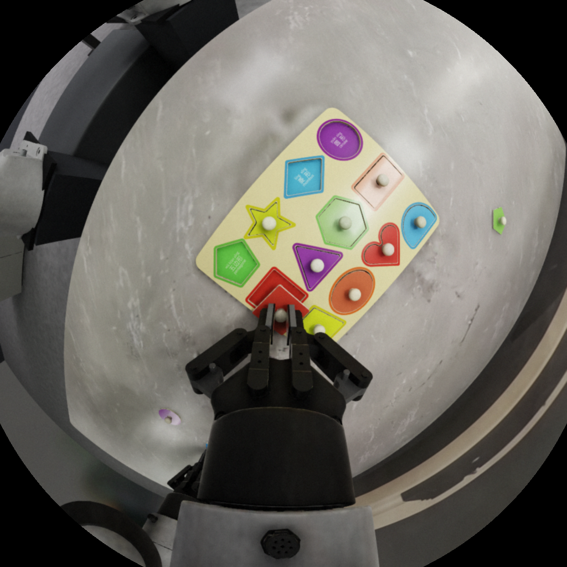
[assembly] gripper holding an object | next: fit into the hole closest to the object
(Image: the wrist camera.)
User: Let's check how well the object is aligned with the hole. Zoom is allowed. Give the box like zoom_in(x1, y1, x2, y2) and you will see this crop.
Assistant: zoom_in(220, 250, 330, 360)
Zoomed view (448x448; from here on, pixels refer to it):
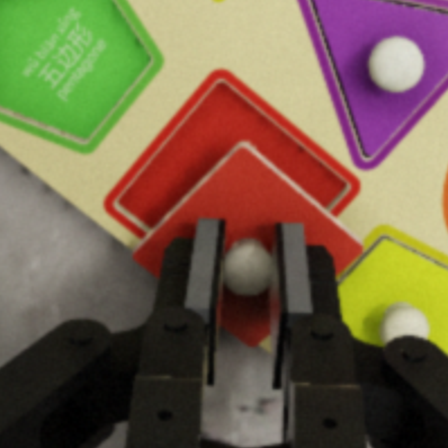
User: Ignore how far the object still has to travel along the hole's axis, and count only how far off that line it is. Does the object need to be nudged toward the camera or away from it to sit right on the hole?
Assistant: Toward it
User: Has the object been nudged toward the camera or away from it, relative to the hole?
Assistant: Away from it
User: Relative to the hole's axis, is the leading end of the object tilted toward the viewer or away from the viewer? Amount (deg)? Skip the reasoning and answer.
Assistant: Toward, 7°
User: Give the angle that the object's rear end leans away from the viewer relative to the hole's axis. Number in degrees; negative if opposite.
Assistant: +7
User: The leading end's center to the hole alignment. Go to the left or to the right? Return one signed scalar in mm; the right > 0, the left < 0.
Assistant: -4
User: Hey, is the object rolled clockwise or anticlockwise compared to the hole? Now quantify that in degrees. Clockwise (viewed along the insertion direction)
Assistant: Clockwise, 2°
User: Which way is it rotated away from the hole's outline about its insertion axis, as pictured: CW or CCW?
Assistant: CW
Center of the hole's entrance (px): (231, 196)
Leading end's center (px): (247, 247)
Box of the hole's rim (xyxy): [112, 78, 351, 304]
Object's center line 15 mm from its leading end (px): (247, 278)
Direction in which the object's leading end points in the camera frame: [0.00, -0.39, 0.92]
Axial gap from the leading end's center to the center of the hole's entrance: 6 mm
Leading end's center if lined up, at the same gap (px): (231, 204)
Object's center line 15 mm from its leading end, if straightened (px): (248, 271)
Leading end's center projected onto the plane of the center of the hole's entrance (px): (247, 238)
